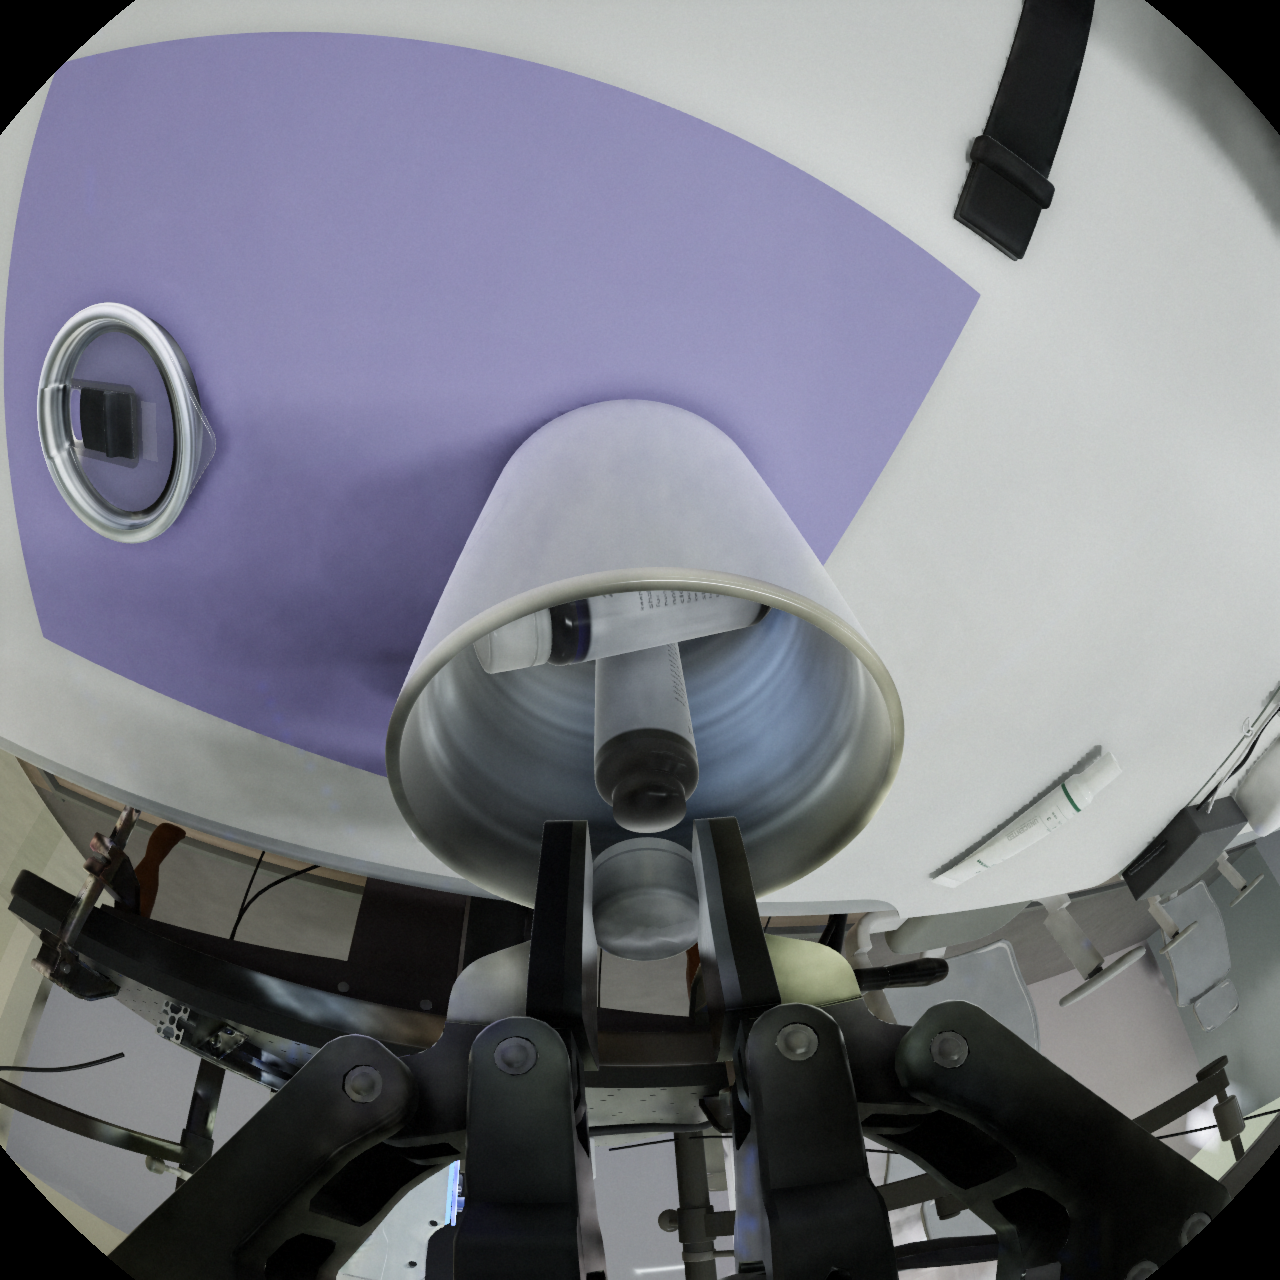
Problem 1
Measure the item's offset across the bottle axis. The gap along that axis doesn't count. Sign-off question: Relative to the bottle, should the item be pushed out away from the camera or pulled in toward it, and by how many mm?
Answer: Out away from the camera, 2.8 mm
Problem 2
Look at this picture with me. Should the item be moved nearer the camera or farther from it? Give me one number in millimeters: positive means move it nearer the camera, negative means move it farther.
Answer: -2.8 mm
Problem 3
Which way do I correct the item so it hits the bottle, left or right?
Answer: right
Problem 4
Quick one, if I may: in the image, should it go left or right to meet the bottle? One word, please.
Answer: right
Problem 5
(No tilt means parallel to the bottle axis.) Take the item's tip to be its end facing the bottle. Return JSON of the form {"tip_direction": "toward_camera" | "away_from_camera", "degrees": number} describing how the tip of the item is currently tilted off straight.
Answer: {"tip_direction": "away_from_camera", "degrees": 15}
